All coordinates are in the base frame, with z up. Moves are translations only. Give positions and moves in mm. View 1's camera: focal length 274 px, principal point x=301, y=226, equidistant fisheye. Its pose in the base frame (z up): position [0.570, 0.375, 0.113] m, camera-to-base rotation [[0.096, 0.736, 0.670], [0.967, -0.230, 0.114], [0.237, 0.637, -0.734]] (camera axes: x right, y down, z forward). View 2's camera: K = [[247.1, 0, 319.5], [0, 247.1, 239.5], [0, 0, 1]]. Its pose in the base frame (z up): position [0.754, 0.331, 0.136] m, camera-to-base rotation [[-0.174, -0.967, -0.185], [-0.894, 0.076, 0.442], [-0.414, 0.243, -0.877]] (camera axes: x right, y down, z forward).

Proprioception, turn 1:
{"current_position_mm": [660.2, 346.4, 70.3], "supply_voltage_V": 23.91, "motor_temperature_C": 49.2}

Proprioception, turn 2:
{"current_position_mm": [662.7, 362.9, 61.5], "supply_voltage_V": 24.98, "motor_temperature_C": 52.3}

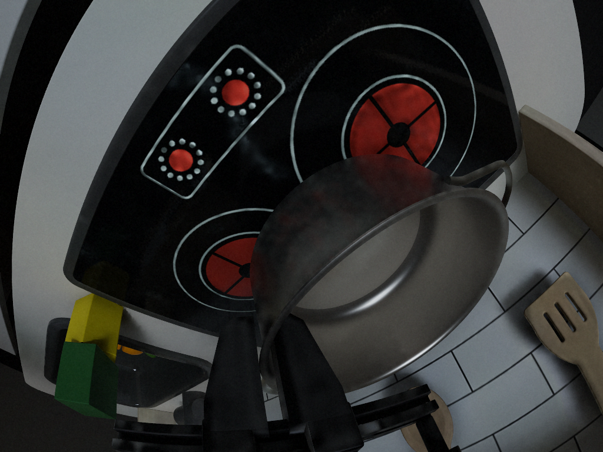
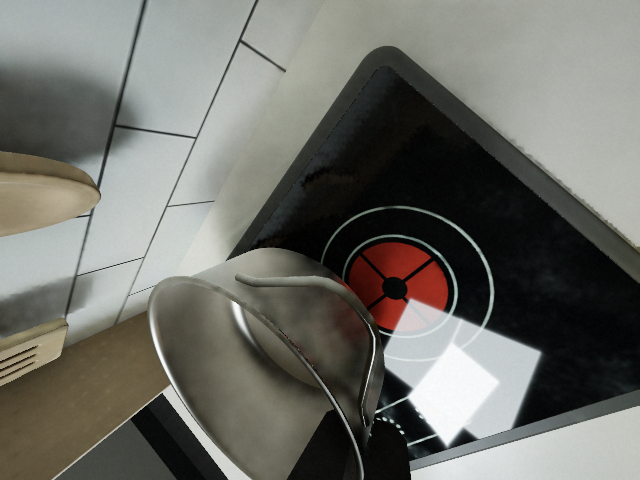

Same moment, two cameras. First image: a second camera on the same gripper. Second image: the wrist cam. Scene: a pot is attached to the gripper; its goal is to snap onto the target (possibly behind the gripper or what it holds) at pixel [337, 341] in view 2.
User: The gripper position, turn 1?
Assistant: [660.2, 346.4, 70.3]
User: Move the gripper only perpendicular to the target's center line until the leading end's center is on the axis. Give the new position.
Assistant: [642.1, 348.2, 61.5]
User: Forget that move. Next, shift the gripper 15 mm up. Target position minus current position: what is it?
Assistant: [0.0, 0.0, 15.0]
